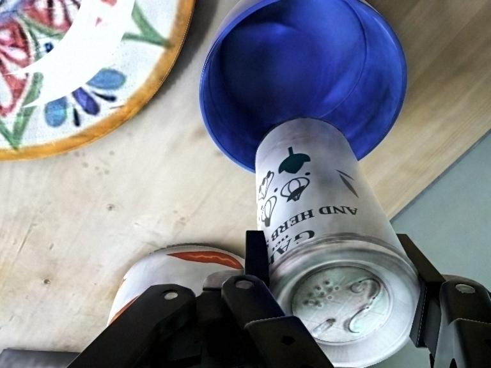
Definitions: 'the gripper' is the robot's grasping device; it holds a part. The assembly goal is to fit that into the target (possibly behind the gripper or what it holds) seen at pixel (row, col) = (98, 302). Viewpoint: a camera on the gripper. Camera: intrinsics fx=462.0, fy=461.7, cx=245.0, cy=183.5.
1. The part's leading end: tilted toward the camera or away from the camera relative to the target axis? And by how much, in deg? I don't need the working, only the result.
Away, 10°

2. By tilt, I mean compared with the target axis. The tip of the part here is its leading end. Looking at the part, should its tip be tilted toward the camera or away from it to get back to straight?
toward

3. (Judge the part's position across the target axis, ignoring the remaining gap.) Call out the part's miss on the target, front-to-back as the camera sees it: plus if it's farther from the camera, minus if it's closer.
+22 mm

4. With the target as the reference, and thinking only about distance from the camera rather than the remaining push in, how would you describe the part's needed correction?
Closer to the camera

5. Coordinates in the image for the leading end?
(303,162)

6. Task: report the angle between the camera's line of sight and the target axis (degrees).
28°

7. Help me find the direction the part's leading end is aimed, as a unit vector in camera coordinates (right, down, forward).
[0.01, -0.46, 0.89]

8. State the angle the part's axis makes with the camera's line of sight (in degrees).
25°

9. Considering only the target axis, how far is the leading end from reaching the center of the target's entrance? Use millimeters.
24 mm

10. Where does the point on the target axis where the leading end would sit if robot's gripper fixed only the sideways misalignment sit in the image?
(308,122)

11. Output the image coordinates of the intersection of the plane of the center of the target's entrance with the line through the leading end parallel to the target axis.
(297,137)
